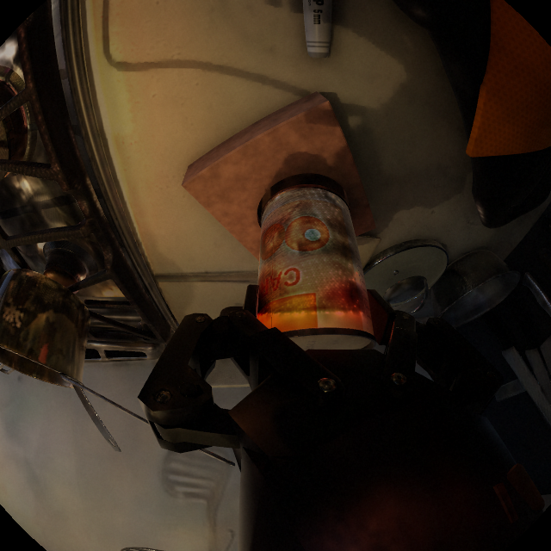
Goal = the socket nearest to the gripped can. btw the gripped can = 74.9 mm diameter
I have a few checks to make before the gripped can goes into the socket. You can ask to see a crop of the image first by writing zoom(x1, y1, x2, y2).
zoom(150, 70, 430, 350)
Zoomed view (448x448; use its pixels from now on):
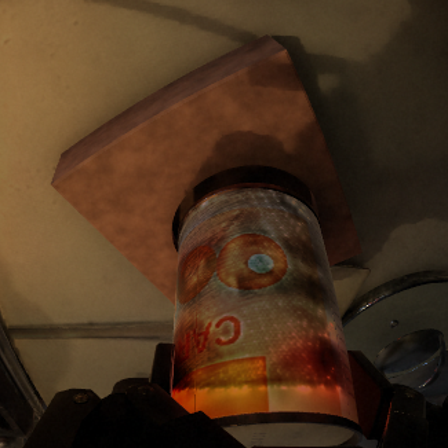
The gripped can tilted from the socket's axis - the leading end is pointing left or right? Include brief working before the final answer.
Leading end at (250, 239)
50 mm back along its center line: (256, 320)
If it were straight, that would be at (271, 313)
The difference has a component of 15.4 px left
At about 2.26 px/mm, that's 15.4 / 2.26 = 6.8 mm
Its back end leans asin(6.8 / 50) = 8° that way, so its leading end points right
So: right
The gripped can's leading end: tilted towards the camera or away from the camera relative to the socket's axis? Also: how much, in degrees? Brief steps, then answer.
If it were straight, the gripped can would be seen about 43° from end-on
It's seen about 46° from end-on
Its back end leans 46 - 43 = 3° away from the camera, so its leading end points towards the camera
So: 3° towards
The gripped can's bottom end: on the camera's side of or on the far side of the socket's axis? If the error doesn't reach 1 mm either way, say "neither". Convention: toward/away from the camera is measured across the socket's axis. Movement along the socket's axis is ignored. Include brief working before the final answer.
Leading end at (250, 239), socket at (246, 229)
Gap along the axis ≈ 8.1 mm
Pushed straight in, it lands at (247, 229)
Its miss has a component of 0.1 px towards the camera
Scale that way ≈ 1.4 px/mm
Offset = 0.1 / 1.4 = 0.1 mm
So: neither
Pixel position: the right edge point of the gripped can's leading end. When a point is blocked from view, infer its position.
(321, 227)
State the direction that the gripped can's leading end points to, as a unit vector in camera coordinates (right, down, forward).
[0.01, -0.85, 0.52]
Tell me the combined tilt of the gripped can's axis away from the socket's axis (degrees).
8
